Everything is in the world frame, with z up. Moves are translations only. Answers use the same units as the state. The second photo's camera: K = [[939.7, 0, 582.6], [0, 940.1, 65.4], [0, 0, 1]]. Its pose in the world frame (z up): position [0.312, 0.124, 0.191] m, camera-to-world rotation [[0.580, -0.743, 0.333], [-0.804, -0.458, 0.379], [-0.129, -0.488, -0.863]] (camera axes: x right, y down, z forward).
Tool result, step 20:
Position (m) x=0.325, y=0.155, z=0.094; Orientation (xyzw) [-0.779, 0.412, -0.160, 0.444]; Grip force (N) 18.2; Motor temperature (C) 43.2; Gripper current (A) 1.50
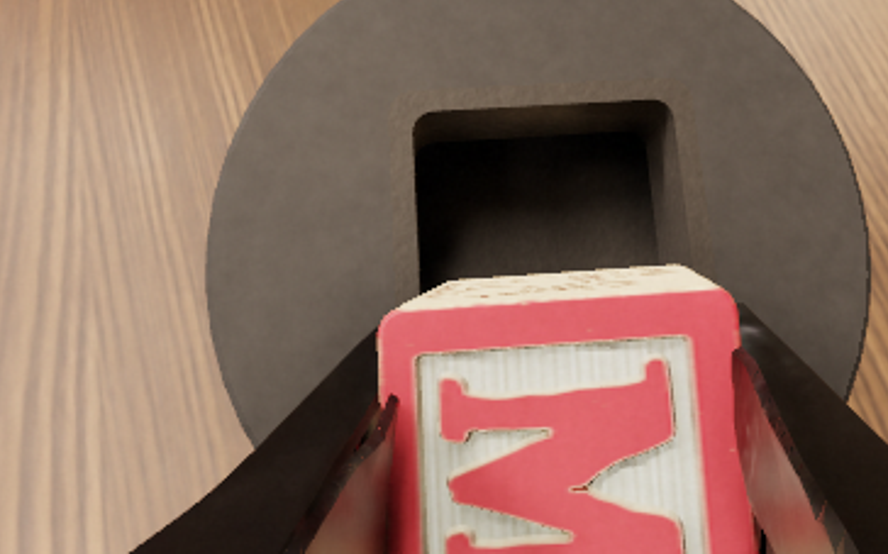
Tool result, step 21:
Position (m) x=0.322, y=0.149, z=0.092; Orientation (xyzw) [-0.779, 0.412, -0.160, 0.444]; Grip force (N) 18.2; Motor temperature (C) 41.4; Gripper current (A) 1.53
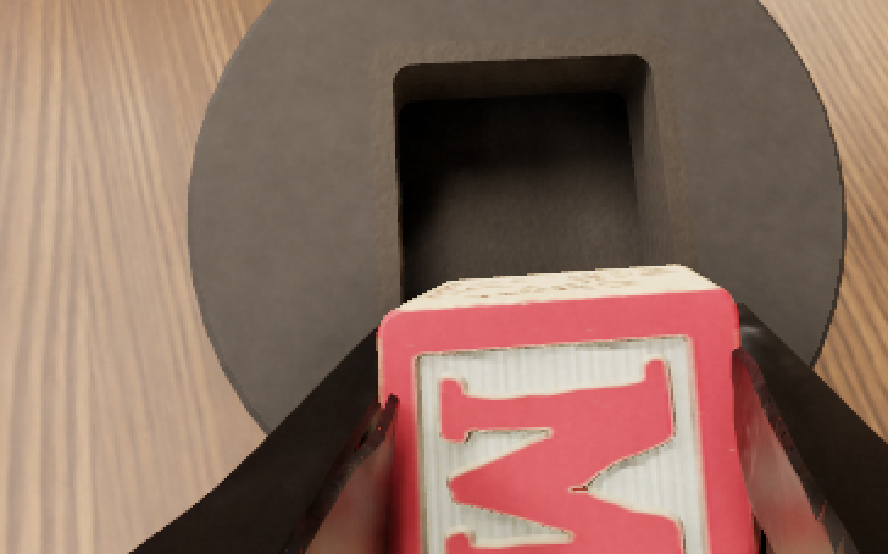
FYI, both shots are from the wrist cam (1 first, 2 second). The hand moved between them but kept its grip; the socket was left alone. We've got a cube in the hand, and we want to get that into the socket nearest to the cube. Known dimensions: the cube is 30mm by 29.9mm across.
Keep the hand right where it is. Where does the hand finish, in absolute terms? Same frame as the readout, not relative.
x=0.322, y=0.149, z=0.092
